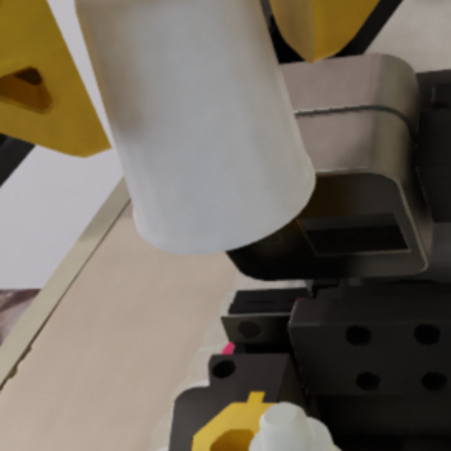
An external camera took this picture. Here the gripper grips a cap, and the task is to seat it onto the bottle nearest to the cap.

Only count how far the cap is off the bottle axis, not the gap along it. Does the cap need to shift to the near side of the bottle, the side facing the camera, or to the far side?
near
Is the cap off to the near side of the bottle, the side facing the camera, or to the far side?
far
